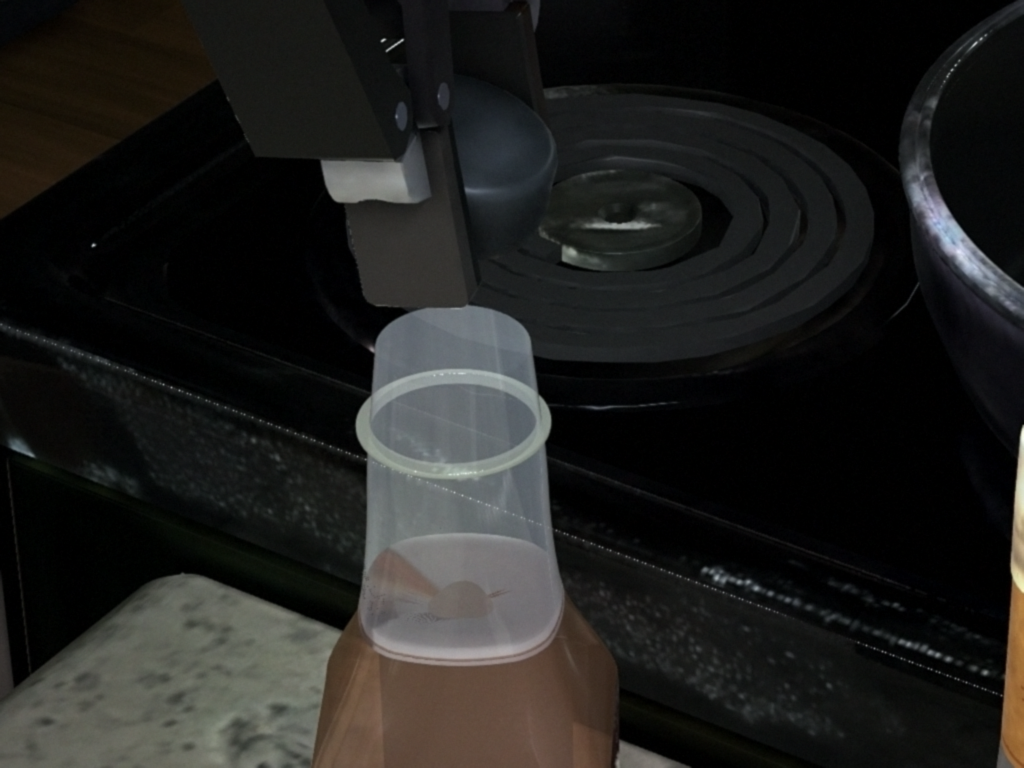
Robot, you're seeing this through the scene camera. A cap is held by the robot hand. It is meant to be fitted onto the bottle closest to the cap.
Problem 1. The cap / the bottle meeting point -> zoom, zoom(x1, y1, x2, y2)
zoom(190, 90, 640, 540)
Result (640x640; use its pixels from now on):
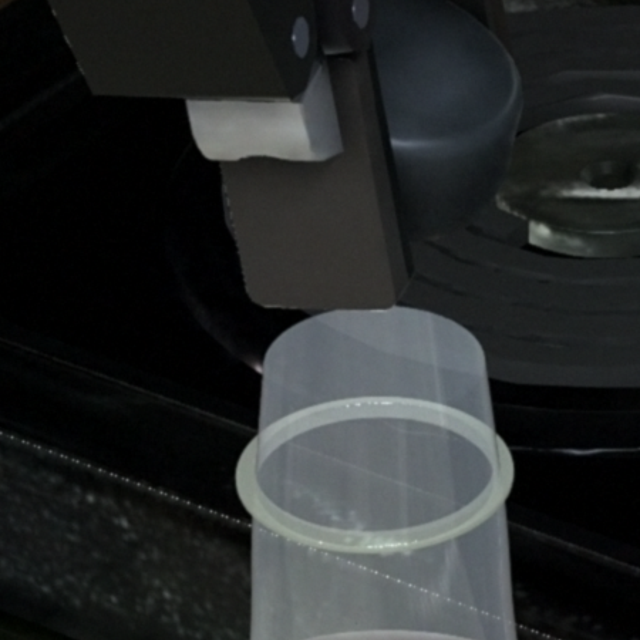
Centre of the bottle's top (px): [374, 360]
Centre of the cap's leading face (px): [357, 150]
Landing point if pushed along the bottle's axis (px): [365, 370]
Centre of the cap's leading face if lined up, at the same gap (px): [366, 140]
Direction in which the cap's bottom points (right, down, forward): [-0.25, 0.74, 0.62]
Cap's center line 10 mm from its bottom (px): [375, 91]
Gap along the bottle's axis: 35.0 mm

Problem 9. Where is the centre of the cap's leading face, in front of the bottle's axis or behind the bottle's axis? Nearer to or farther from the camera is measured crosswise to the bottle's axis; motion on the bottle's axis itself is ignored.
In front
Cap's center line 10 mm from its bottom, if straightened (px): [355, 84]

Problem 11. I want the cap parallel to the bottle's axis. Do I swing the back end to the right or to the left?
Left

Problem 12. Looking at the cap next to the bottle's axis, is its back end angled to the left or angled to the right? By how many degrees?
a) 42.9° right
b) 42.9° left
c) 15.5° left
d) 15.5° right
d

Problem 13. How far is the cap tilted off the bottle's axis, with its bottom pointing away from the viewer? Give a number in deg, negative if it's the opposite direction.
7.6

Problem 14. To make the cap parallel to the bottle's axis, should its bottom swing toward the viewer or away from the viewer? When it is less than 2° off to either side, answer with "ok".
Toward
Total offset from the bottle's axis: 2.9 mm
